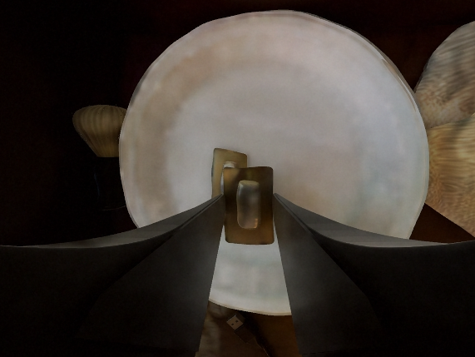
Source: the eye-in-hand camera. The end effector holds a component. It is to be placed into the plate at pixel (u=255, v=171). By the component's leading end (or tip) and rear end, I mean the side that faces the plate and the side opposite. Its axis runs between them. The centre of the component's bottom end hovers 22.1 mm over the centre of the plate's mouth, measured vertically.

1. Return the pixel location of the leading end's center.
(247, 206)
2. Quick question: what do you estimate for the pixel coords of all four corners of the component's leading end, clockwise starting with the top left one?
(219, 166), (272, 165), (274, 243), (225, 244)
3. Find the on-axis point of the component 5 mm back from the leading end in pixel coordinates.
(247, 210)
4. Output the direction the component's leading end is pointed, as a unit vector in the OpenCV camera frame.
[0.04, -0.17, 0.98]
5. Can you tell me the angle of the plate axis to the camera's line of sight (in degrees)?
7.7°
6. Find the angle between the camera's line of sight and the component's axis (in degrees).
26.9°
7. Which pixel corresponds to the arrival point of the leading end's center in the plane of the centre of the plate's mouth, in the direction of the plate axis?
(251, 198)
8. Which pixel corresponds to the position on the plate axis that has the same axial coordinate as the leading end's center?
(252, 174)
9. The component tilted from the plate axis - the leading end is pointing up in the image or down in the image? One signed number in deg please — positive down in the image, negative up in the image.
-8.9
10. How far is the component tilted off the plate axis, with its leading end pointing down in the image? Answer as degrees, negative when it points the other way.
-8.9
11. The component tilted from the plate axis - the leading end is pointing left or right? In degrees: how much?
left, 5.6°
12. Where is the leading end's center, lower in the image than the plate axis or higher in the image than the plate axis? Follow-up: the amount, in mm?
lower, 23 mm
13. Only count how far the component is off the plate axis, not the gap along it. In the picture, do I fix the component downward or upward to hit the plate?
Fix it upward in the picture.
